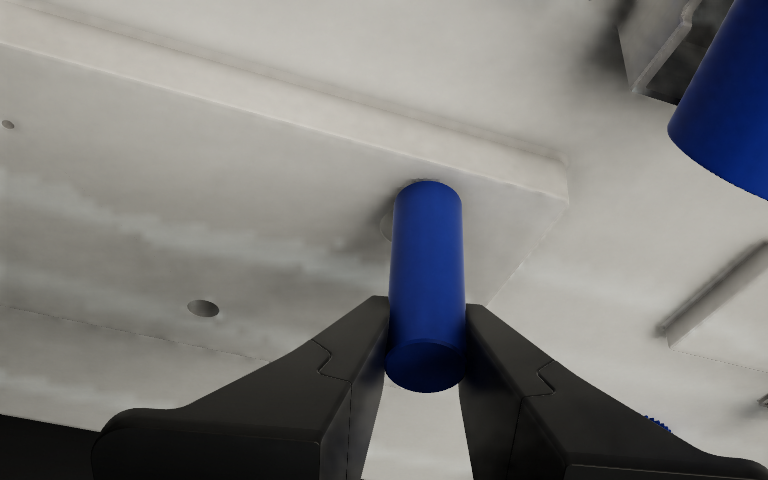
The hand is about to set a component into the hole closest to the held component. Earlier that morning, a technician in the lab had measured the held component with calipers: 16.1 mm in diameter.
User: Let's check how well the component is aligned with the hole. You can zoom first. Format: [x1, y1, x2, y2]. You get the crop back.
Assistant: [260, 50, 640, 430]
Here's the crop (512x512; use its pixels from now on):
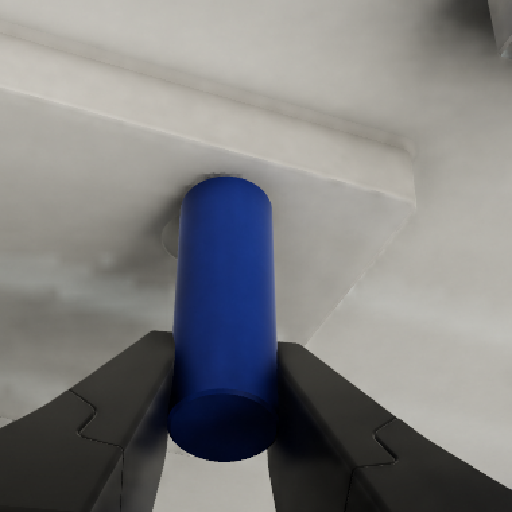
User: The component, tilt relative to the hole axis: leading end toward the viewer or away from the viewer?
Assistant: Away
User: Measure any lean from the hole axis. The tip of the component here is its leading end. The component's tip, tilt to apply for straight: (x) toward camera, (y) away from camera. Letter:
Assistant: x
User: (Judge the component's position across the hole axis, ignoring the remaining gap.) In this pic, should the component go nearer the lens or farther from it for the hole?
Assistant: Farther
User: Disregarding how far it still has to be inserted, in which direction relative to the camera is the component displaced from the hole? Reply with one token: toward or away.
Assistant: toward
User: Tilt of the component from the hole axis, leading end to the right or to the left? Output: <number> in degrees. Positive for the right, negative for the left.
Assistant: 0
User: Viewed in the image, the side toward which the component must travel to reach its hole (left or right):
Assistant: Left
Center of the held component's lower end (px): x=226, y=210
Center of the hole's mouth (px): x=207, y=239
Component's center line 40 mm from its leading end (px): x=224, y=381
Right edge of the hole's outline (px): x=253, y=240
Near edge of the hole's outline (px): x=208, y=209
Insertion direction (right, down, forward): [0.05, -0.79, 0.62]
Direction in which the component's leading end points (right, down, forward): [0.05, -0.66, 0.75]
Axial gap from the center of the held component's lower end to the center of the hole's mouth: 2 mm
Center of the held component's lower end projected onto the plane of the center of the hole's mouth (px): x=226, y=201
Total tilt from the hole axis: 10°
